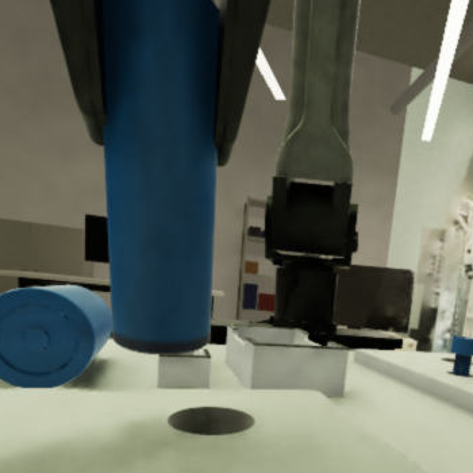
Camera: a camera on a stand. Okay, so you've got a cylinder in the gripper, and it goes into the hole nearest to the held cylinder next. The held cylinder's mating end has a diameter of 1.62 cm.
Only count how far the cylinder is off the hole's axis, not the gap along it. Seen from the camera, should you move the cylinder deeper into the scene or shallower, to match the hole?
Deeper
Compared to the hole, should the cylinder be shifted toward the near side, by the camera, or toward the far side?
Toward the far side, 3 mm.
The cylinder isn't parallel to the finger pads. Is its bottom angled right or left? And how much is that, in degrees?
0°
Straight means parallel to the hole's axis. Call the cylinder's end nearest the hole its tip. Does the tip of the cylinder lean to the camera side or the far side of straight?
It leans to the far side, by 10°.
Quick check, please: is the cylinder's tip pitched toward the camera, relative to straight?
No
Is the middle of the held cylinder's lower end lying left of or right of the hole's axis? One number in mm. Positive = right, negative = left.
-10
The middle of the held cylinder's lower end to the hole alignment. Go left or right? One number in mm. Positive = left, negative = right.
-10
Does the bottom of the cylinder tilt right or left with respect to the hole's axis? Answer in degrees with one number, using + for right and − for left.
1
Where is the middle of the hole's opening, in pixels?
(212, 419)
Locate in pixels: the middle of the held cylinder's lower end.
(163, 339)
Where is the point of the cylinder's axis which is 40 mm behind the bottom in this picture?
(164, 81)
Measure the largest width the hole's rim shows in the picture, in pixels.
87 px
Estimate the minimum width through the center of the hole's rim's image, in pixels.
28 px
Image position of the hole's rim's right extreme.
(254, 419)
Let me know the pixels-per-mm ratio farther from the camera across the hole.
1.7
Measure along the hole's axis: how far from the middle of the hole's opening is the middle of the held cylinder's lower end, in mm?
16 mm
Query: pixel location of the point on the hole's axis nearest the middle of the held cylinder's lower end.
(217, 340)
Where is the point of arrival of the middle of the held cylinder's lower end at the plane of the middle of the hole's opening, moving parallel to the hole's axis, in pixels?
(159, 425)
